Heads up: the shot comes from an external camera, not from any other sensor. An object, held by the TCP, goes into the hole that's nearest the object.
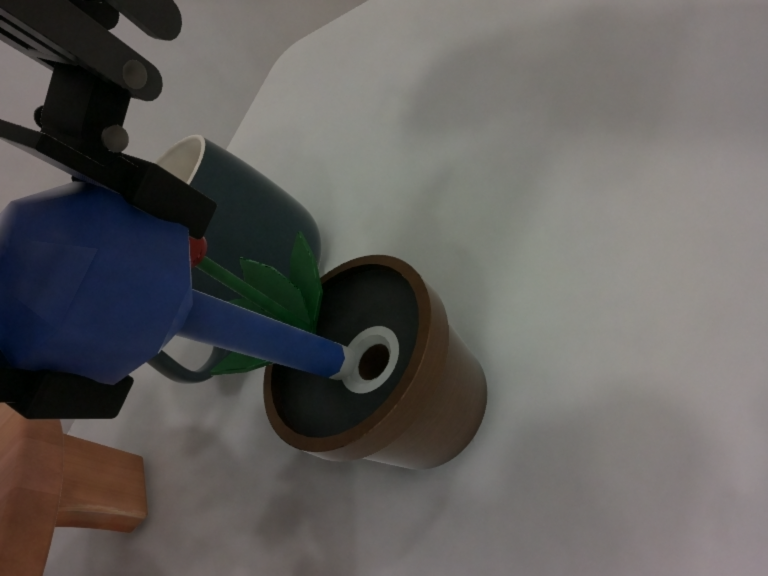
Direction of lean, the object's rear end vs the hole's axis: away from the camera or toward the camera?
toward
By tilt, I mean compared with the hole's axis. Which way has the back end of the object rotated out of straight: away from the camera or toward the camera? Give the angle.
Toward the camera, 7°
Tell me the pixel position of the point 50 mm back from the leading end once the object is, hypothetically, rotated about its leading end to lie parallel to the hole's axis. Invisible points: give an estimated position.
[212, 281]
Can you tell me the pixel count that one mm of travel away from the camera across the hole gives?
2.3
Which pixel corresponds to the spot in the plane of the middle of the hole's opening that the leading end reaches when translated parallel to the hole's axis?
[352, 368]
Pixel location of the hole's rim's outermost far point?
[354, 349]
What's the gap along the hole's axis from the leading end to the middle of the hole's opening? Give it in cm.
0.4 cm
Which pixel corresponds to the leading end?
[345, 364]
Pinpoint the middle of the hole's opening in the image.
[368, 358]
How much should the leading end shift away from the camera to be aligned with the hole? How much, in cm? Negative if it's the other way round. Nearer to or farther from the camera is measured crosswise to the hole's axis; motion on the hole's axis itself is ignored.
-0.3
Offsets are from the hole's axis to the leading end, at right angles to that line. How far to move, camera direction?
3 mm toward the camera.
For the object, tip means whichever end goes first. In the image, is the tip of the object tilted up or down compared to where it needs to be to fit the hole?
up
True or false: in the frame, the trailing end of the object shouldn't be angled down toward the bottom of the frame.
True
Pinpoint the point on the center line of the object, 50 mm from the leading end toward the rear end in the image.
[206, 318]
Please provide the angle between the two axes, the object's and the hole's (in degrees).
11 degrees
